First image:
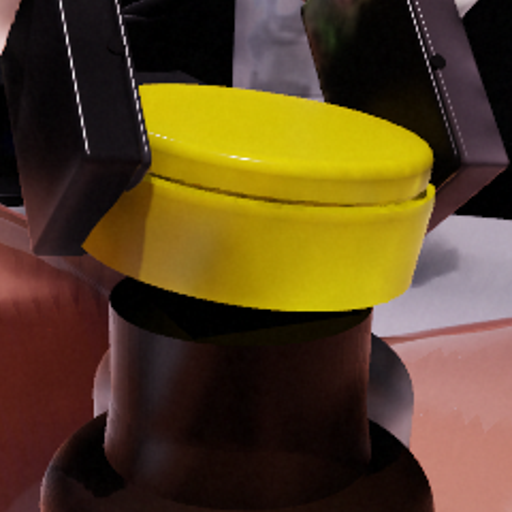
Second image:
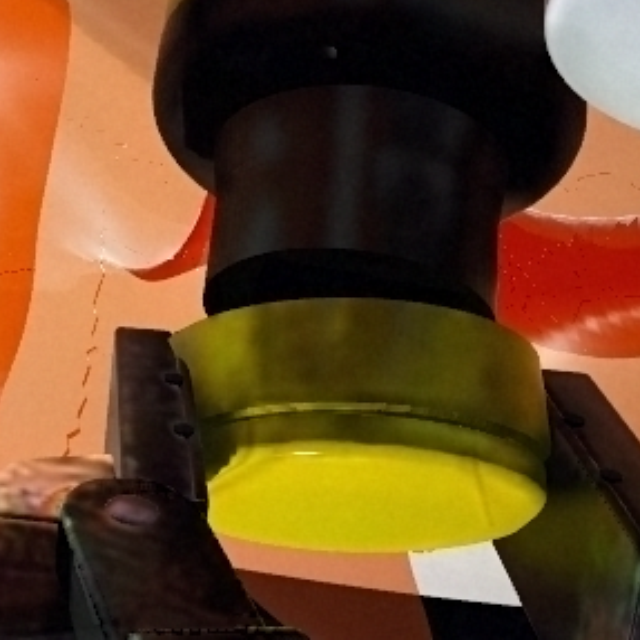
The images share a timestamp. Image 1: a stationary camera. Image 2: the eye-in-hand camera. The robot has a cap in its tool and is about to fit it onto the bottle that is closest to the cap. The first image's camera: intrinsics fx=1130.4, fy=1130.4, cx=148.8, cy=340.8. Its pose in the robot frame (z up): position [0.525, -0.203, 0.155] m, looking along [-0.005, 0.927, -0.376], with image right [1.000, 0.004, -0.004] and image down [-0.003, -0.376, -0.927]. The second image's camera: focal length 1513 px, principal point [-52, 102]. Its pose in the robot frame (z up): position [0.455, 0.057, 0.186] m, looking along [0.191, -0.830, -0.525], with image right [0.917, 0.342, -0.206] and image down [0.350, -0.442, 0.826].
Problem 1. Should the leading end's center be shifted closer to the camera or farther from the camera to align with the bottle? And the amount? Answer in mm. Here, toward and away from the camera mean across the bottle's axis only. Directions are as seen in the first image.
0.2 mm closer
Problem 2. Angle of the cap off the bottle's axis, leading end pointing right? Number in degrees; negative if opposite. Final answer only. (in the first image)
-7
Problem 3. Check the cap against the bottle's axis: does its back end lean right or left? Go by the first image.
right
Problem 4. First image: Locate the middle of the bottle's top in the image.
[240, 296]
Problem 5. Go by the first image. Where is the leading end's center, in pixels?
[242, 246]
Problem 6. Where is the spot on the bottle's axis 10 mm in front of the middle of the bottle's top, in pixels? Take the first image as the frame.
[243, 215]
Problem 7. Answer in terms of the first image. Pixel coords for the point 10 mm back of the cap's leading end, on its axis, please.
[255, 163]
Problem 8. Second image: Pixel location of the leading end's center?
[343, 368]
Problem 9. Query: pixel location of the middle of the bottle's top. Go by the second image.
[346, 317]
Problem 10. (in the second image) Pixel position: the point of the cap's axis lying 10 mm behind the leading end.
[347, 460]
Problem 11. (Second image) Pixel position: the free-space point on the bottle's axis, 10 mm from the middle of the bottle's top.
[339, 402]
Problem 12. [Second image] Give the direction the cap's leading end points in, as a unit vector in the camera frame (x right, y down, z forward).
[0.09, -0.87, 0.48]
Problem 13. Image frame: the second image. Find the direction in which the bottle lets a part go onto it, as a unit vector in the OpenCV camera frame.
[0.21, -0.83, 0.52]
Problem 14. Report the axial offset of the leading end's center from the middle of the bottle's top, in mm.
6.1
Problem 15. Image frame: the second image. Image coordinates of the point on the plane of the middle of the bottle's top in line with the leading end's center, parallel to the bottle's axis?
[347, 317]
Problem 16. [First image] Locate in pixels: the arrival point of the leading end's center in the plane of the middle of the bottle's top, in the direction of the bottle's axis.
[240, 295]
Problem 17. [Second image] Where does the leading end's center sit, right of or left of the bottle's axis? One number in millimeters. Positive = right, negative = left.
0.1
